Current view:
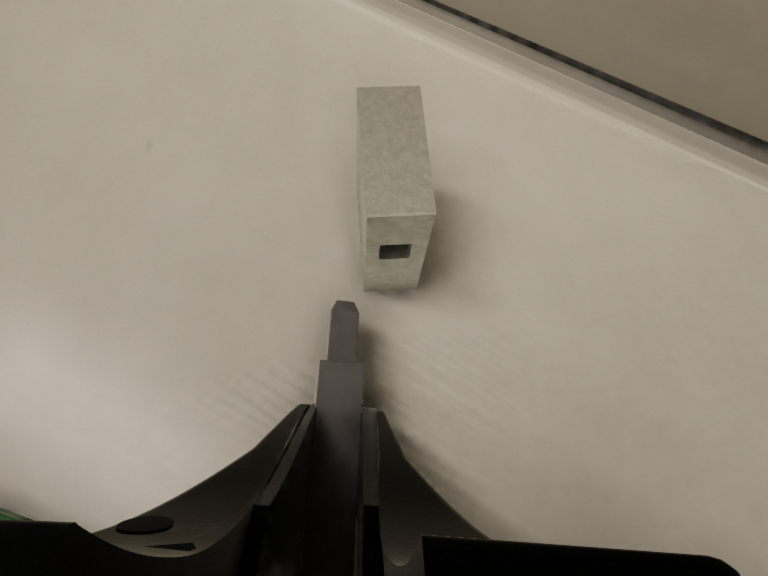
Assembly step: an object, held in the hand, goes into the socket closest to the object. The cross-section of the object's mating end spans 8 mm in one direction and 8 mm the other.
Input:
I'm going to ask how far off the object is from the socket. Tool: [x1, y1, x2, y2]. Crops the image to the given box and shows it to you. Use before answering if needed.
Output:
[220, 160, 450, 390]
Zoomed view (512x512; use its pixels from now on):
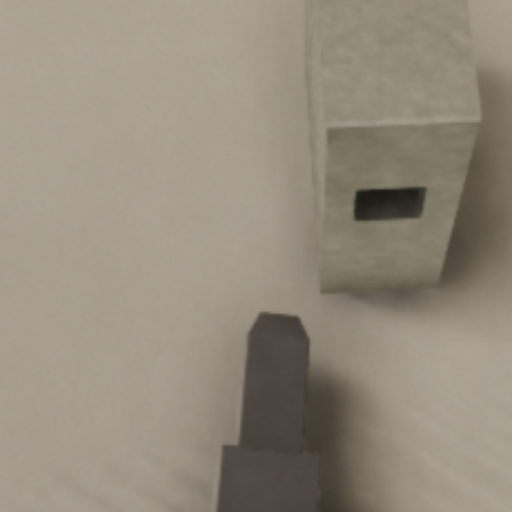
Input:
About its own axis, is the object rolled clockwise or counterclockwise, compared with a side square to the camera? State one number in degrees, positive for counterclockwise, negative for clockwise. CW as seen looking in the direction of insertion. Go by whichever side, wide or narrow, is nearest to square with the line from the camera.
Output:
-5
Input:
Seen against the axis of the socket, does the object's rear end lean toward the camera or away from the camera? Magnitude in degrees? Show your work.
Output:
If it were straight, the object would be seen about 69° from end-on
It's seen about 63° from end-on
Its rear end leans 69 - 63 = 6° toward the camera, so its leading end points away from the camera
=> 6° toward
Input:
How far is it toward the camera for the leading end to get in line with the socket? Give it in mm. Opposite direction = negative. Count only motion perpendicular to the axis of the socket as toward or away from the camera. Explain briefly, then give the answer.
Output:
Leading end at (277, 321), socket at (389, 204)
Gap along the axis ≈ 10.3 mm
Pushed straight in, it lands at (273, 249)
Its miss has a component of 37.2 px away from the camera
Scale that way ≈ 3.27 px/mm
Offset = 37.2 / 3.27 = 11.4 mm
=> 11.4
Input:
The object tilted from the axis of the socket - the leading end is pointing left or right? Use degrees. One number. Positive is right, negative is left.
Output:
6
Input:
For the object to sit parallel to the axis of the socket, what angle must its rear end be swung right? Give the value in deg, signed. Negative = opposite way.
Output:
6
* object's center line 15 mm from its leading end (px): (269, 427)
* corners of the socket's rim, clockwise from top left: (355, 190), (427, 186), (420, 218), (353, 221)
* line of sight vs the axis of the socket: 64°
